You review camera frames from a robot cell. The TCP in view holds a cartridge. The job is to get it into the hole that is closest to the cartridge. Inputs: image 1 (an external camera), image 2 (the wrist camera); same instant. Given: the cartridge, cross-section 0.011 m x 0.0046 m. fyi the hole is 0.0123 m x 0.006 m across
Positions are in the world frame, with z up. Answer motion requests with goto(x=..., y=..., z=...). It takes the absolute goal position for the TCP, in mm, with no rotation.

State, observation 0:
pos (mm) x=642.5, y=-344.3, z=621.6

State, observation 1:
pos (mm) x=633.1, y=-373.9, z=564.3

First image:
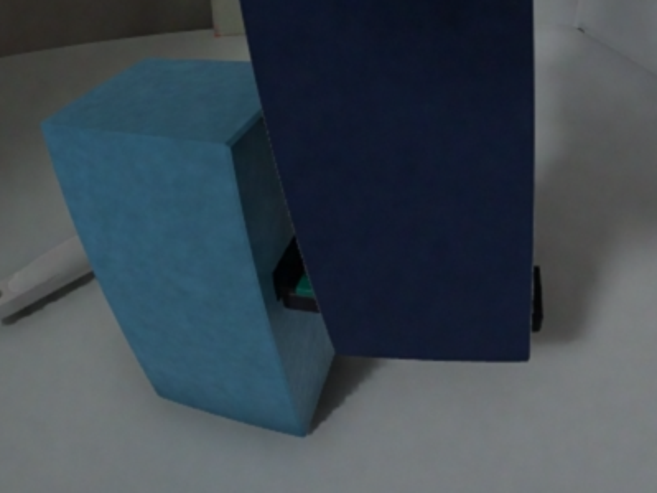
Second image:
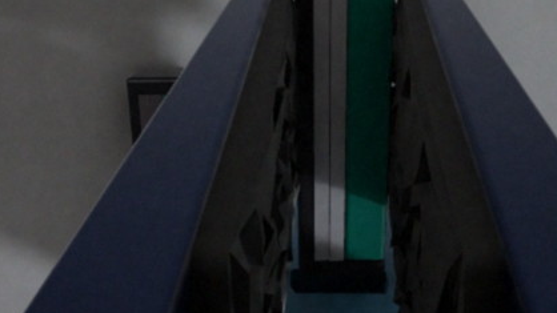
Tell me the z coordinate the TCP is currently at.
564.3 mm
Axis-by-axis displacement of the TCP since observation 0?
x=-9.4, y=-29.6, z=-57.3
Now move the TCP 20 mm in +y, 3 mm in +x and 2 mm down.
goto(x=636.1, y=-353.9, z=562.3)
